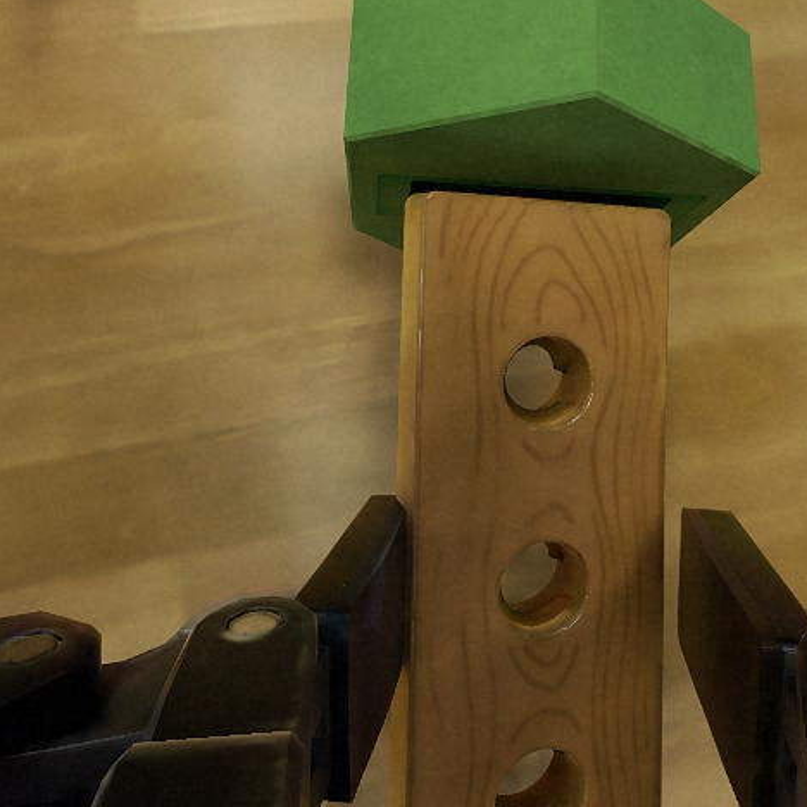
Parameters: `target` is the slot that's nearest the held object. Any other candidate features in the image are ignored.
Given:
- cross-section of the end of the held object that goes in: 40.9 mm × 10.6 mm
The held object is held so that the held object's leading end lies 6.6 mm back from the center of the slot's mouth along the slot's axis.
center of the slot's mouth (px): [535, 205]
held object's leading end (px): [540, 196]
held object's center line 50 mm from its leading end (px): [533, 519]
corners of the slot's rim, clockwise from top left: [410, 177], [673, 198], [641, 230], [407, 213]
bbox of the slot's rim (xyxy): [407, 177, 673, 230]
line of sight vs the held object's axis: 80 degrees
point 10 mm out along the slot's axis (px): [535, 257]
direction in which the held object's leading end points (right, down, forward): [0.02, -1.00, 0.02]
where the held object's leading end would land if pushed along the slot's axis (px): [540, 157]
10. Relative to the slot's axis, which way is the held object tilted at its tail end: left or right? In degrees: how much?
left, 1 degree
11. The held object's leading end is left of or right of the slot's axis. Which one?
right
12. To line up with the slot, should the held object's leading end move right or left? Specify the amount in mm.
left, 1 mm
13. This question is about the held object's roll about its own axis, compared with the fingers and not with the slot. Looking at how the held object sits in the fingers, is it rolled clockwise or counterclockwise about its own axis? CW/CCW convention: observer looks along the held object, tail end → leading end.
clockwise
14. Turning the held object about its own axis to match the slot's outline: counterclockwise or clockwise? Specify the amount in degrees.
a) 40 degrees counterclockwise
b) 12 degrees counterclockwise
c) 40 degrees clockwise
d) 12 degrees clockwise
b
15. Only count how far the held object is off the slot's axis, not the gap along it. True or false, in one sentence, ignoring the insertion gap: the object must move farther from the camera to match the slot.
True, it must move farther from the camera.
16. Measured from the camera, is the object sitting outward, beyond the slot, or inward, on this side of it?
Inward
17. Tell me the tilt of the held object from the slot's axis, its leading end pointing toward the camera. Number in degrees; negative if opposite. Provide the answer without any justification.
13
